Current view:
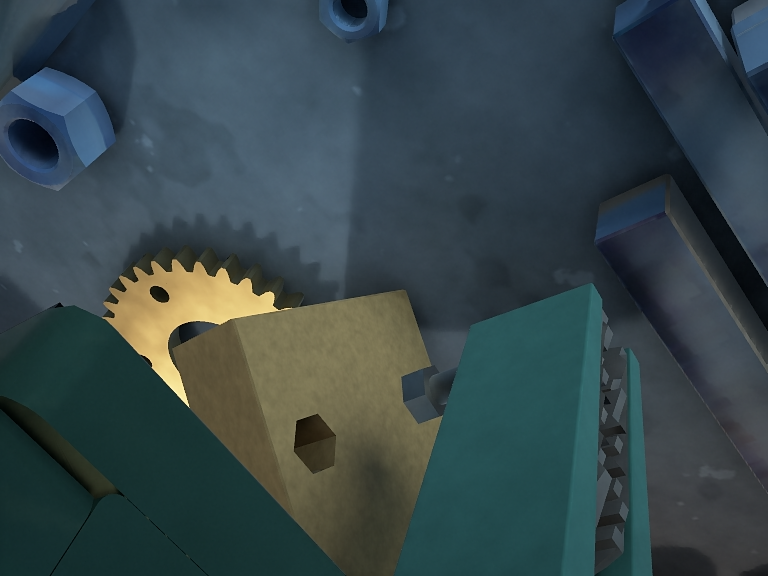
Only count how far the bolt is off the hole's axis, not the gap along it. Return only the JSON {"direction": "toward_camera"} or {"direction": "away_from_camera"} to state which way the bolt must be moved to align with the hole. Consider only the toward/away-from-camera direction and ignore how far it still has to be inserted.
{"direction": "toward_camera"}
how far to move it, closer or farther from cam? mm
closer, 3 mm
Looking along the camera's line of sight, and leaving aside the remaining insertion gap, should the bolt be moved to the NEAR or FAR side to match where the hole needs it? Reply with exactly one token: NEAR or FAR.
NEAR
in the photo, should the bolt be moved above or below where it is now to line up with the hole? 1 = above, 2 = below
2
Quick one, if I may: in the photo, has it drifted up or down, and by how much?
Up, 3 mm
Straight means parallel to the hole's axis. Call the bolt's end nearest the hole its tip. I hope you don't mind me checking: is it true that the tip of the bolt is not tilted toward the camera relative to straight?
No
